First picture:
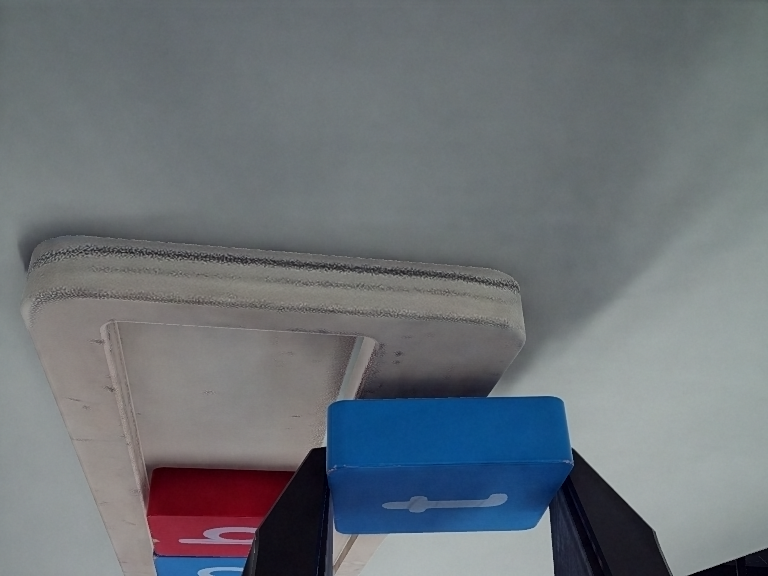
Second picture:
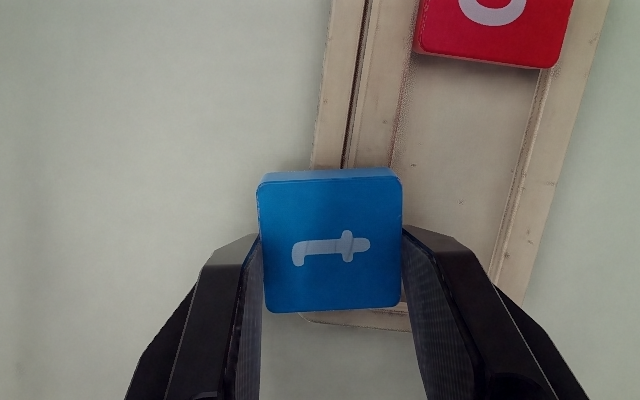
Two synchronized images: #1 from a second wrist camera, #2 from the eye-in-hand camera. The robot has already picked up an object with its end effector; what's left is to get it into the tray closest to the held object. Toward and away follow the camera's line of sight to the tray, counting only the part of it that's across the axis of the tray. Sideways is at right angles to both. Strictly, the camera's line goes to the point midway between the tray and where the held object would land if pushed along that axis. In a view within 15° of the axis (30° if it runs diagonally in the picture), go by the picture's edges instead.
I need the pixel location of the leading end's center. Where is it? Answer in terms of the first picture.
(438, 441)
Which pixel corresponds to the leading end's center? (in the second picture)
(329, 233)
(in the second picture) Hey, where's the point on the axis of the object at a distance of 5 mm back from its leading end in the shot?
(330, 240)
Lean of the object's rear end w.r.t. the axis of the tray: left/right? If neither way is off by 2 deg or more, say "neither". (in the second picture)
neither
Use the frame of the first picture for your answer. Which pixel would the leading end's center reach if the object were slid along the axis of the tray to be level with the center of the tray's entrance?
(436, 410)
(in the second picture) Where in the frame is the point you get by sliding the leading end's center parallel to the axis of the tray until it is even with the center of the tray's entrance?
(328, 226)
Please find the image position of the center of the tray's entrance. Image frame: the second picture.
(452, 195)
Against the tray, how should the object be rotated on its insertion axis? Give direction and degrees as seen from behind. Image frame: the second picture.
Clockwise 9.9°
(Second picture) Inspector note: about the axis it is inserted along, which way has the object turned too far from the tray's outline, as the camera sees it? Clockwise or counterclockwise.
counterclockwise
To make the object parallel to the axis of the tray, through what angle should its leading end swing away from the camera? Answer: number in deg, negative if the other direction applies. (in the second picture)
0.5
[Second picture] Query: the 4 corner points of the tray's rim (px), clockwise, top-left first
(412, 45), (553, 65), (485, 320), (365, 307)
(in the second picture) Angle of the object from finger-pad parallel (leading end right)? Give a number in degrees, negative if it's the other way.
1.2
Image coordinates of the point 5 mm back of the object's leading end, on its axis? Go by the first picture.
(440, 473)
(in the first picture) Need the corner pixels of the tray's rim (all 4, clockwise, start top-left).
(101, 321), (378, 338), (317, 498), (141, 493)
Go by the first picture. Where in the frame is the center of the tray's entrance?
(236, 431)
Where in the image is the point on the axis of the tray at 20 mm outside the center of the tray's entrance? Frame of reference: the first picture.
(227, 561)
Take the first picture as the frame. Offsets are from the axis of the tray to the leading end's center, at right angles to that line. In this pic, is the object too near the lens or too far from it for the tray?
Too near
